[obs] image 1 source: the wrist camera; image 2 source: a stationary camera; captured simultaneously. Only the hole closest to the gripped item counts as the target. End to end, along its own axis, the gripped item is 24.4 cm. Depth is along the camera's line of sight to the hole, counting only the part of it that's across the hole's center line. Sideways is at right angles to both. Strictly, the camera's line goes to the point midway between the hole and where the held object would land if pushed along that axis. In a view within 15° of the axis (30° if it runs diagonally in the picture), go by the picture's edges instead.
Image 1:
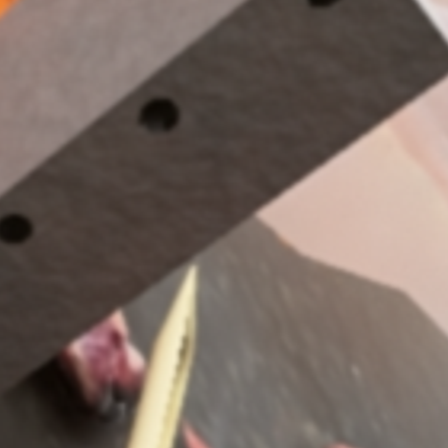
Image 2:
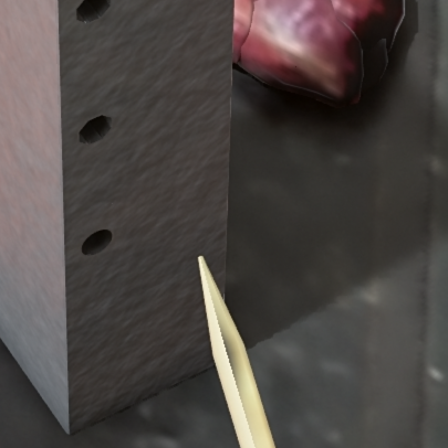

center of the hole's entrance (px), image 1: (159, 116)
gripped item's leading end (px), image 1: (193, 267)
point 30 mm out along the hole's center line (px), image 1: (198, 256)
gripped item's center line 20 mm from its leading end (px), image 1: (167, 373)
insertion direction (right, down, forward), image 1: [-0.16, -0.75, 0.64]
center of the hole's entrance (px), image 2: (95, 129)
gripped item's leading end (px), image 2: (200, 257)
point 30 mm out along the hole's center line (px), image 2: (193, 259)
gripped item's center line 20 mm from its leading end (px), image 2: (235, 373)
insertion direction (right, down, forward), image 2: [-0.52, -0.66, 0.55]
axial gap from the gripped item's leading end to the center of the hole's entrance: 28.9 mm
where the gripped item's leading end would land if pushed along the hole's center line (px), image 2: (106, 133)
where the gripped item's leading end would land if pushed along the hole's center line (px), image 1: (157, 132)
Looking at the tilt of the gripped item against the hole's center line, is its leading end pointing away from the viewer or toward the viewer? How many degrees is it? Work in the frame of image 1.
away, 7.7°
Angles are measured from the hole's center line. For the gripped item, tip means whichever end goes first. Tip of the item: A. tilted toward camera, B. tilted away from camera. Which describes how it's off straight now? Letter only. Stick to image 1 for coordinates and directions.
B
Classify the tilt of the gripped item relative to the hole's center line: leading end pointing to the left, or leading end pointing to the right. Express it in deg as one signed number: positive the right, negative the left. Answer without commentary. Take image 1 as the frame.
18.1
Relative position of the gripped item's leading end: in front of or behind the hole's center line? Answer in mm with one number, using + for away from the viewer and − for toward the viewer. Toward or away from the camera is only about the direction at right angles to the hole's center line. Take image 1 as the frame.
2.7
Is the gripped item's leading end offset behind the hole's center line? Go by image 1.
yes
